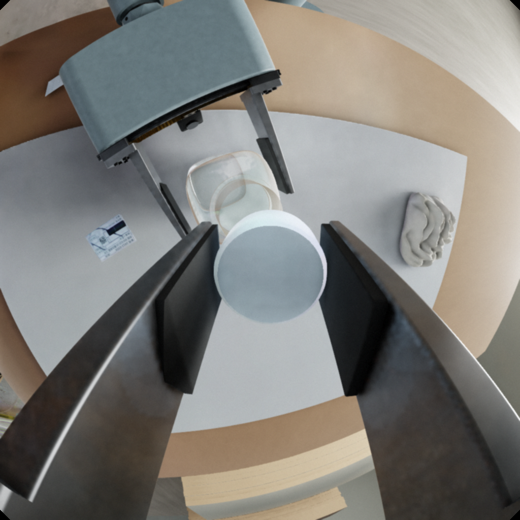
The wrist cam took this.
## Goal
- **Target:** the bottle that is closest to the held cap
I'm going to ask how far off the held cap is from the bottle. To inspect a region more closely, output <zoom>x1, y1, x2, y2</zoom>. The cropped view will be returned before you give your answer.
<zoom>170, 120, 380, 330</zoom>
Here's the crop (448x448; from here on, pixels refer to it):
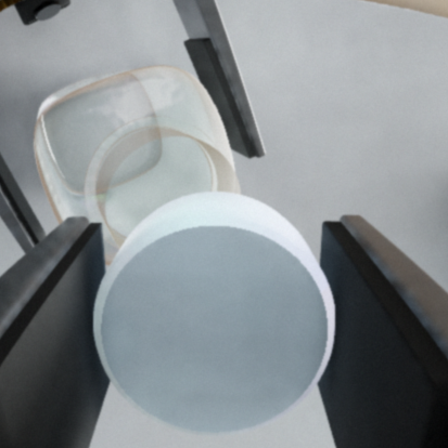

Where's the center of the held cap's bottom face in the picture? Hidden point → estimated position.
(215, 291)

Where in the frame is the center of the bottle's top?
(175, 205)

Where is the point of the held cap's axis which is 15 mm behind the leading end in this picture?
(214, 323)

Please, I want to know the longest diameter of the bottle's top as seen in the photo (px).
139 px

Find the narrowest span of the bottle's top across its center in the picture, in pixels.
130 px

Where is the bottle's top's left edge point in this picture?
(104, 210)

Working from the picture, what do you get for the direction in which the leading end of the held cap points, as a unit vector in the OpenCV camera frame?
[0.05, -0.35, 0.94]

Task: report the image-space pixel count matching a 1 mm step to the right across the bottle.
4.2

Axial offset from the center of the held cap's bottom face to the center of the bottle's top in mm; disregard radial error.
32.1 mm

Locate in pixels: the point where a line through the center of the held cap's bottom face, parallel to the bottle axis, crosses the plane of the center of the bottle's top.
(173, 240)

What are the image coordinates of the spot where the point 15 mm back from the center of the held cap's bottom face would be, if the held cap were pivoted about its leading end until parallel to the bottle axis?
(243, 327)

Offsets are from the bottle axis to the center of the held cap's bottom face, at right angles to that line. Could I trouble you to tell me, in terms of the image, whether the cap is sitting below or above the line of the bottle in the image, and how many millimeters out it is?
Below, 8.6 mm

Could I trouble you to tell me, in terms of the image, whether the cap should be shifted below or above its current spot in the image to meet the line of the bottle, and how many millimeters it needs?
Above, 8.6 mm

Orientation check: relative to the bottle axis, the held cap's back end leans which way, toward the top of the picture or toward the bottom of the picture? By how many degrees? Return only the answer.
Up, 3.7 degrees

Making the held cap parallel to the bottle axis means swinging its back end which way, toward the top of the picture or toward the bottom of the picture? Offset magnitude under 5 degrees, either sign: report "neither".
neither
